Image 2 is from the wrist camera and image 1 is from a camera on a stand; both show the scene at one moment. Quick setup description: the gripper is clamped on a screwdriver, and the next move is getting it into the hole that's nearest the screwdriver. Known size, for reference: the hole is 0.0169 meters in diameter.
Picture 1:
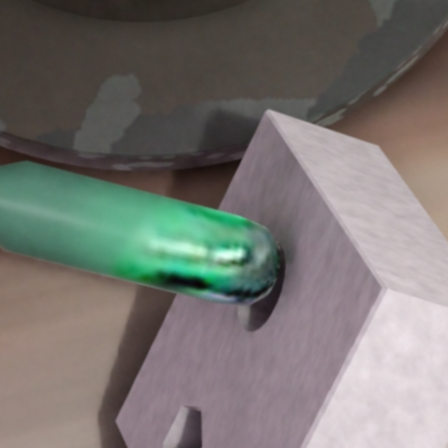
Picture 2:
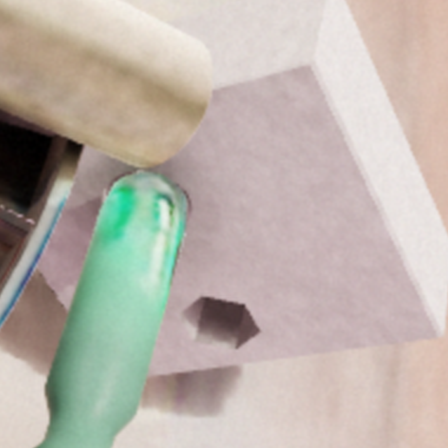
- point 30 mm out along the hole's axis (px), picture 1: (110,240)
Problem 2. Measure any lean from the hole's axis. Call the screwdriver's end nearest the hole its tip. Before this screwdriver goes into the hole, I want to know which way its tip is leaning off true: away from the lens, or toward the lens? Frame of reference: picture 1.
Toward the lens
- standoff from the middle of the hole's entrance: 2.1 mm
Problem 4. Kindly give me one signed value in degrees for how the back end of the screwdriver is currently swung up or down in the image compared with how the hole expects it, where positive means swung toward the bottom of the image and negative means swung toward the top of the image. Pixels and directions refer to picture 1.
+3°
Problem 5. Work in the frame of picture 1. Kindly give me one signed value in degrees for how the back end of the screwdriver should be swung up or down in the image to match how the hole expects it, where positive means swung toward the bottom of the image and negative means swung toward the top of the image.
-3°
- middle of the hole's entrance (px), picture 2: (147,204)
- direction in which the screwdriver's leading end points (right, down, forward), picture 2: [0.31, -0.80, 0.51]
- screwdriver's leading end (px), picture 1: (268,269)
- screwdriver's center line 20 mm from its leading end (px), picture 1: (163,243)
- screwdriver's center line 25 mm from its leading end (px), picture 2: (121,296)
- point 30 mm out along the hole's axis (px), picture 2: (111,322)
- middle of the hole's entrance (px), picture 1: (261,285)
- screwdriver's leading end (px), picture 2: (152,189)
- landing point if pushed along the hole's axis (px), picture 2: (154,182)
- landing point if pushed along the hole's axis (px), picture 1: (278,272)
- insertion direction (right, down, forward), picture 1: [0.85, 0.26, 0.45]
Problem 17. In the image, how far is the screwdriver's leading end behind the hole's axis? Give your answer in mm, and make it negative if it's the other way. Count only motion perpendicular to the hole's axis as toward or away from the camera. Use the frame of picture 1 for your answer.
-5.3
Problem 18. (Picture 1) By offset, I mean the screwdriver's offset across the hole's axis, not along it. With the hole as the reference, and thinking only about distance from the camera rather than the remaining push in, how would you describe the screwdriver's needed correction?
Further from the camera
